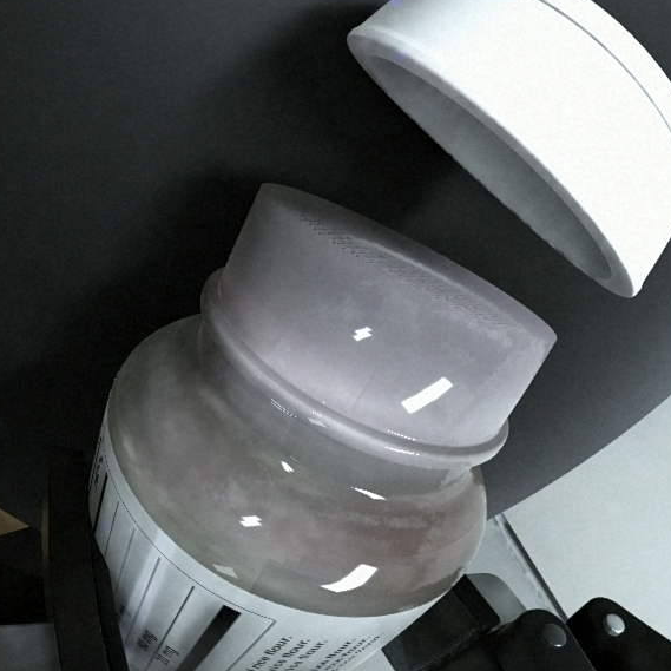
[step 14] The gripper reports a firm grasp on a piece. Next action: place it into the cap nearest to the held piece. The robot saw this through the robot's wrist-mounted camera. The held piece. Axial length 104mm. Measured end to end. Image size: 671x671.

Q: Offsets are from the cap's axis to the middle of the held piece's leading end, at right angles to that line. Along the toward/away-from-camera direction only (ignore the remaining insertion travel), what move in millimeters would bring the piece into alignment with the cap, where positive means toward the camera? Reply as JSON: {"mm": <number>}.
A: {"mm": -1.5}

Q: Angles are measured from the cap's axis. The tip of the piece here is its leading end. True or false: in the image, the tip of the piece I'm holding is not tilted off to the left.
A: False

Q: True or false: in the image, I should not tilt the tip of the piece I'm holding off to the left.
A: True

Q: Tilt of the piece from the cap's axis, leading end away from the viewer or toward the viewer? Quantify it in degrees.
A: 1° away

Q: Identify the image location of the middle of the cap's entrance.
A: (488, 168)

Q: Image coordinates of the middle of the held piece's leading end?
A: (413, 254)

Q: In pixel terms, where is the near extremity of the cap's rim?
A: (509, 143)

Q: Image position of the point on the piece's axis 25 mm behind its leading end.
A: (315, 432)

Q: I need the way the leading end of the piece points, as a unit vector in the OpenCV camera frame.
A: [0.44, -0.89, -0.15]

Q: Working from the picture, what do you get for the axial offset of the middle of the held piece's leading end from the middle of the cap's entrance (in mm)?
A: 12.6

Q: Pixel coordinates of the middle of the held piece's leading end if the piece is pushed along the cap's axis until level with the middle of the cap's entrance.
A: (491, 168)

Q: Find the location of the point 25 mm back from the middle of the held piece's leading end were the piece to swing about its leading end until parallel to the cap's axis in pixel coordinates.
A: (273, 398)

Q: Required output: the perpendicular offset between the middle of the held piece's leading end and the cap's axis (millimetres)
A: 1.6
